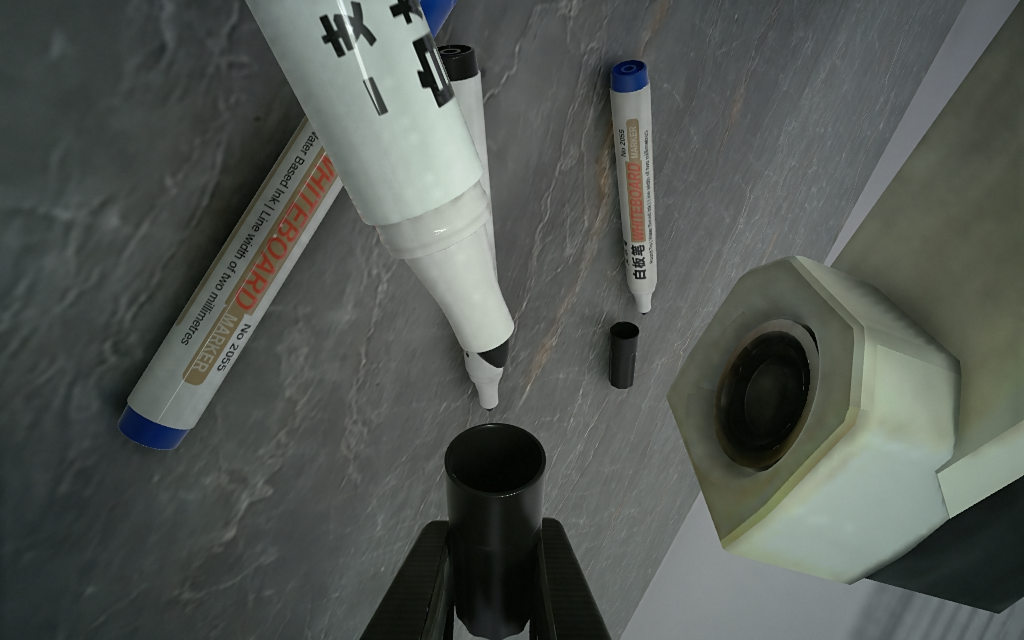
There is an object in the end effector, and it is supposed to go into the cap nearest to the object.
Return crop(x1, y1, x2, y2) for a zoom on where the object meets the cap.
crop(290, 90, 690, 490)
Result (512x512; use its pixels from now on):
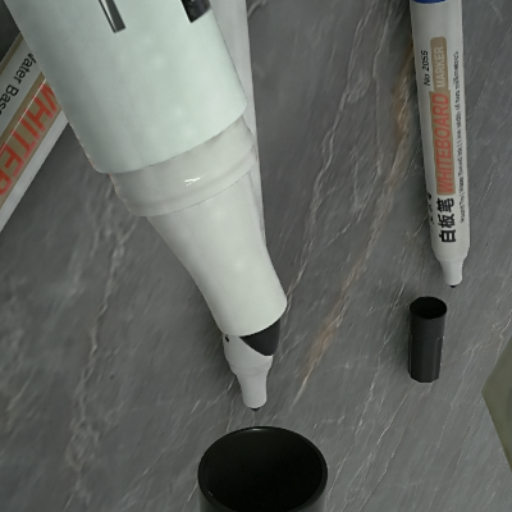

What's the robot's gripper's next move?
Tilt the object's rear end 21° to the right, pivoting on its leading end. Then slide it straight in.
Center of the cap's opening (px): [262, 469]
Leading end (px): [271, 353]
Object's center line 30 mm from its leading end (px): [136, 58]
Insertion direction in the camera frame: [-0.01, 0.85, 0.52]
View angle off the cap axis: 45°
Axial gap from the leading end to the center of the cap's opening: 15.3 mm
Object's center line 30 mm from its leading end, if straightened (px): [273, 34]
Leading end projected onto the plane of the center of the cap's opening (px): [270, 467]
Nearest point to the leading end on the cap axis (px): [262, 354]
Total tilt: 21°
